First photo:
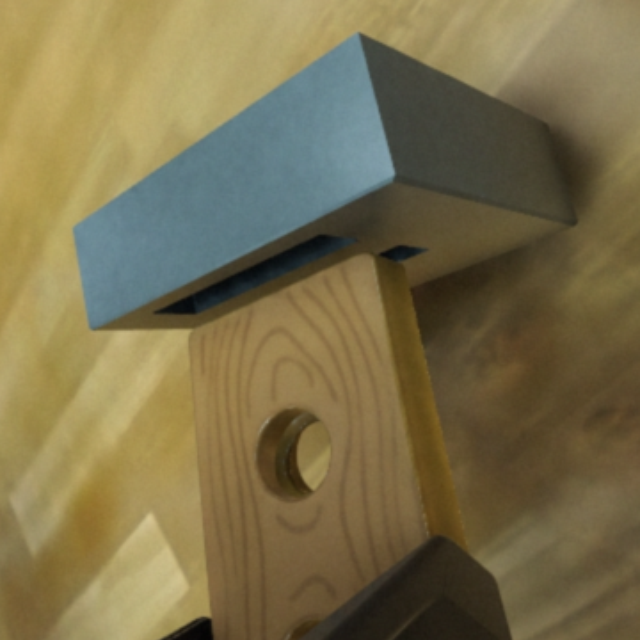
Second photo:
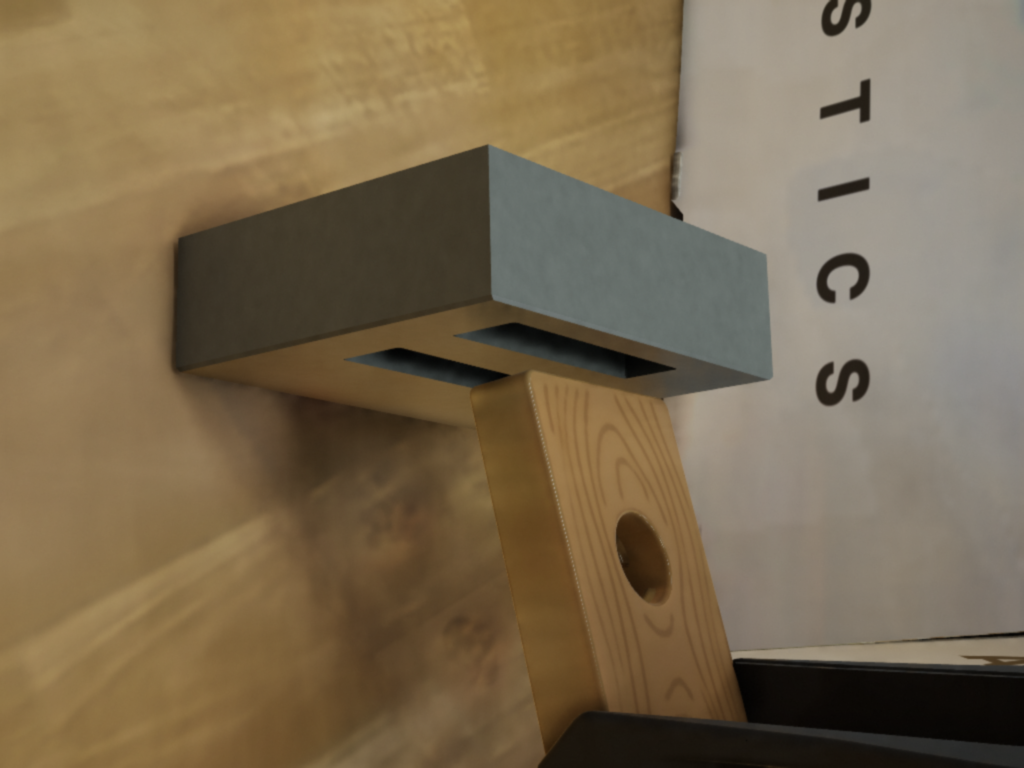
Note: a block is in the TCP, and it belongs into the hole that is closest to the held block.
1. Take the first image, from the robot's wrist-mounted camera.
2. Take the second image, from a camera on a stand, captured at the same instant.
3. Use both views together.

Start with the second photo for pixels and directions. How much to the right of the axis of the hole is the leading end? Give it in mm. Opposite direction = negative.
-0.1

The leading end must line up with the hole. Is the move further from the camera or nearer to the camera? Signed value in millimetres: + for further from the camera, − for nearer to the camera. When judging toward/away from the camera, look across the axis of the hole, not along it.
-5.8

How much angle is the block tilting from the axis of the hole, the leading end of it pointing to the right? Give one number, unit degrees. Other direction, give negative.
-11

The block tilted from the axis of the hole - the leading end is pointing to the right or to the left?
left

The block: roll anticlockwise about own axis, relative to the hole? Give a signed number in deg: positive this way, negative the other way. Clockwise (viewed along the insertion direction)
-4

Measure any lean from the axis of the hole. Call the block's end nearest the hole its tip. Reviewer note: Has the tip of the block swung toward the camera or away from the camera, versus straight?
The tip has swung 3° away from the camera.
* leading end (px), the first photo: (286, 294)
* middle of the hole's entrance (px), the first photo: (248, 279)
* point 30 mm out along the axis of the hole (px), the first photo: (285, 454)
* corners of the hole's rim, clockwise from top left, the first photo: (150, 313), (317, 233), (362, 239), (196, 314)
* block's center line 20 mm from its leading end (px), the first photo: (303, 408)
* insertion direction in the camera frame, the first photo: [-0.21, -0.96, 0.19]
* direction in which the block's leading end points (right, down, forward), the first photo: [-0.13, -0.92, 0.36]
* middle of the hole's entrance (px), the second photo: (572, 352)
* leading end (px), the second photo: (572, 387)
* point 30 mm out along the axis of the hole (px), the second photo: (578, 556)
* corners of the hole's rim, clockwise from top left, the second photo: (451, 335), (514, 322), (681, 368), (621, 379)
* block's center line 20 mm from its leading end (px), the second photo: (602, 516)
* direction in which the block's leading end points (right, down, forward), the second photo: [-0.20, -0.94, 0.26]
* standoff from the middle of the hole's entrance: 4.0 mm
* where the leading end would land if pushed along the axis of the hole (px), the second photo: (572, 361)
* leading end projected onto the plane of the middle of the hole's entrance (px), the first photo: (281, 271)

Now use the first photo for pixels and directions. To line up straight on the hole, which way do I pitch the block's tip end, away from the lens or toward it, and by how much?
Toward the lens, 10°

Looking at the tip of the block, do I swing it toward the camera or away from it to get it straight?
Toward

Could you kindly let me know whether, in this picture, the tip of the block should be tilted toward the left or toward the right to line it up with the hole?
The tip should be tilted toward the left.

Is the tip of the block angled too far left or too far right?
Too far right
